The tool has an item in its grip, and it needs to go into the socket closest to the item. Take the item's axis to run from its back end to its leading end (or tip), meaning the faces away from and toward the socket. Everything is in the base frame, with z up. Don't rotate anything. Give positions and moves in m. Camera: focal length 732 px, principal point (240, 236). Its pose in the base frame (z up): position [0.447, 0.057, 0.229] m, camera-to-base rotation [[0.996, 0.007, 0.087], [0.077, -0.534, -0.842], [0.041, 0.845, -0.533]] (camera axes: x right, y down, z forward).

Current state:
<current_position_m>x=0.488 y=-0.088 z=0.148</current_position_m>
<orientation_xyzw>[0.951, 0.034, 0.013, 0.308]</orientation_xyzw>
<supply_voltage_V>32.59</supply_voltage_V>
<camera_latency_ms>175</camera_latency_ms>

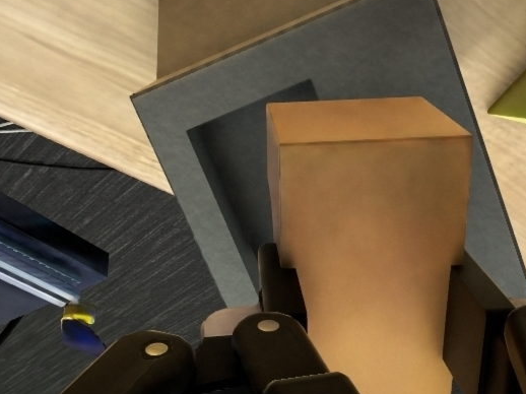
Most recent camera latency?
175 ms

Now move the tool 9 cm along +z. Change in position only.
x=0.000 y=0.000 z=0.090

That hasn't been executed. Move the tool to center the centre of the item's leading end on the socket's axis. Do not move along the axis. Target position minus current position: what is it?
x=-0.011 y=-0.005 z=0.002
